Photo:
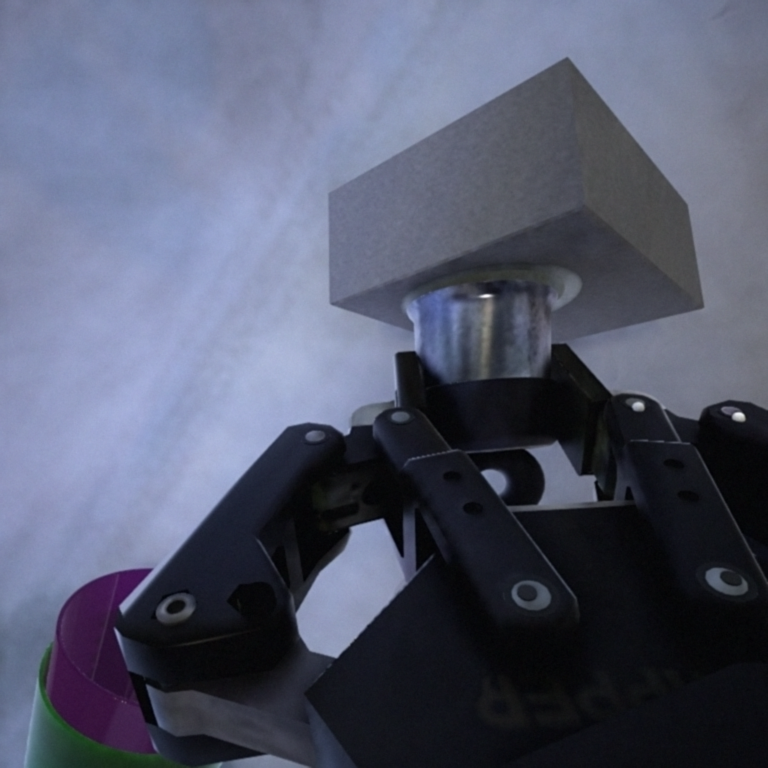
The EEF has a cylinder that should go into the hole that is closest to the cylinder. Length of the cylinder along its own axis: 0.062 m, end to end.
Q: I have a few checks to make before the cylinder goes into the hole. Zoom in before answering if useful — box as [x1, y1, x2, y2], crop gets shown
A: [320, 120, 710, 510]
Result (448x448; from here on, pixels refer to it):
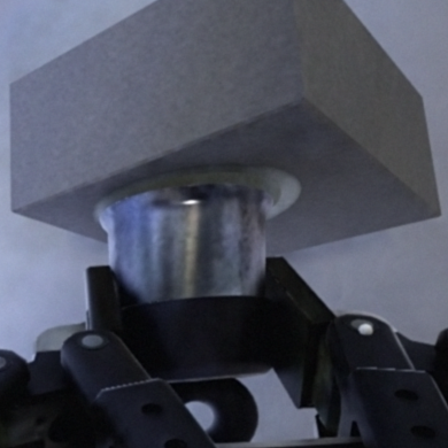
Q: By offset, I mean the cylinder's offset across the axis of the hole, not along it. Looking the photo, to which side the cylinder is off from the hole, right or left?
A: Left
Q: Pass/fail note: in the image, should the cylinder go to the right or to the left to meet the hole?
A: To the right
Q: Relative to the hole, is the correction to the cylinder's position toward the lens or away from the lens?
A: Away from the lens
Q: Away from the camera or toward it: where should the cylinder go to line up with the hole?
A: Away from it
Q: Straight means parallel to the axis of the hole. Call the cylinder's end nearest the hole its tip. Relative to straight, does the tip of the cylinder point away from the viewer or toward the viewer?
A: toward
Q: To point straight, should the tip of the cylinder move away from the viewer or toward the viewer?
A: away
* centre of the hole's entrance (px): x=193, y=206
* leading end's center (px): x=184, y=212
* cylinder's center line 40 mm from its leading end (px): x=193, y=373
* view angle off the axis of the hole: 69.6°
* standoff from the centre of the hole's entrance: 3.5 mm
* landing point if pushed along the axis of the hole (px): x=183, y=199
